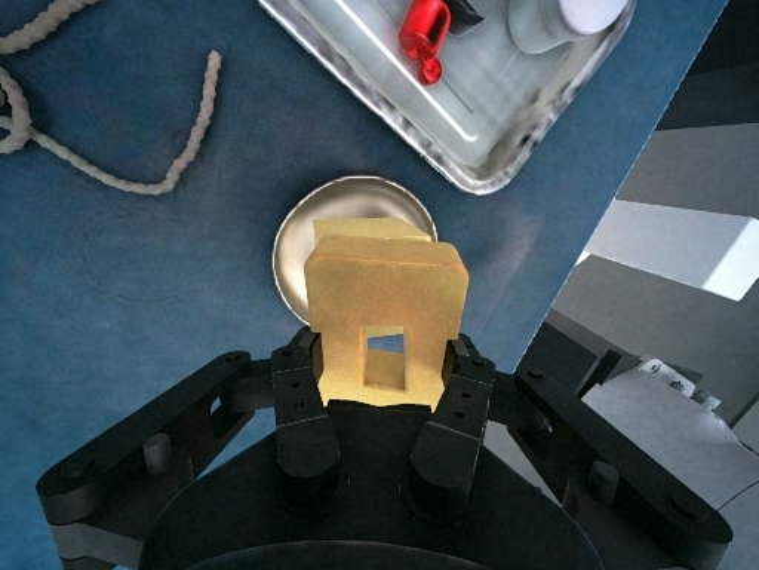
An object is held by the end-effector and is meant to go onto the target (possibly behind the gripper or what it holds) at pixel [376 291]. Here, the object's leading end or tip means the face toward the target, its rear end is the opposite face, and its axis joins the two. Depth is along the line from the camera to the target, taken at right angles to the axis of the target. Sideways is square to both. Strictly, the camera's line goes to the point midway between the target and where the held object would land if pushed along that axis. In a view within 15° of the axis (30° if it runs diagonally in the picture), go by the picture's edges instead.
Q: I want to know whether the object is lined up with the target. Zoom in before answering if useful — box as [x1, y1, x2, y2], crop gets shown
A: [210, 190, 500, 480]
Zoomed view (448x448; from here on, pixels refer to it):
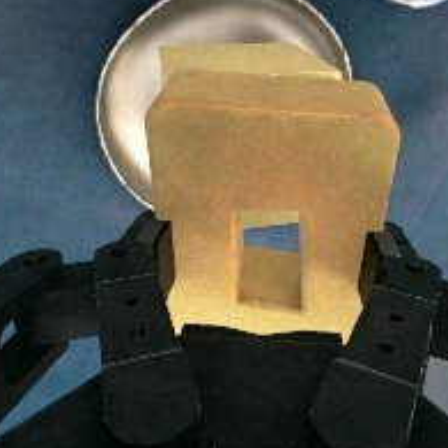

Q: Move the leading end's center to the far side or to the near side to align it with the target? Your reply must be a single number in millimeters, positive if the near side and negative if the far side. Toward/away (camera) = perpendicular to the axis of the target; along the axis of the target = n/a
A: +6

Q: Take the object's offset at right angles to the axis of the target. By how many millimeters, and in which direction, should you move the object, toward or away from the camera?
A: 6 mm toward the camera

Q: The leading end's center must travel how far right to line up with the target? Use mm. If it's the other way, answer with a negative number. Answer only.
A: +5

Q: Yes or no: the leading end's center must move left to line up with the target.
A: no

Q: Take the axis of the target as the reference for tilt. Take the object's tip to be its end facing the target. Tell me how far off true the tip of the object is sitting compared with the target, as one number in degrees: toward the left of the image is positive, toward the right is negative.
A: -17°

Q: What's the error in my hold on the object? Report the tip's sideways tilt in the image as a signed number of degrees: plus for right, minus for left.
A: 17°

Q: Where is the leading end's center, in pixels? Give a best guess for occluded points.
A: (269, 206)

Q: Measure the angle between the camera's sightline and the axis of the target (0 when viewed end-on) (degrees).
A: 28

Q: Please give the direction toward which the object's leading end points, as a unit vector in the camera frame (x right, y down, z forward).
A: [0.05, -0.48, 0.88]

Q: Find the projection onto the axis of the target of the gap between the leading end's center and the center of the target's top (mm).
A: 27

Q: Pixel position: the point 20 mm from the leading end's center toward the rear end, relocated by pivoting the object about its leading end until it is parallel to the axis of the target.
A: (284, 236)

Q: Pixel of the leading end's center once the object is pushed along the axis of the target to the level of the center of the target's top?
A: (252, 174)

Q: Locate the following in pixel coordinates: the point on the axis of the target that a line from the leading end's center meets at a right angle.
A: (274, 187)

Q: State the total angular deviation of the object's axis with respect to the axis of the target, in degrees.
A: 18
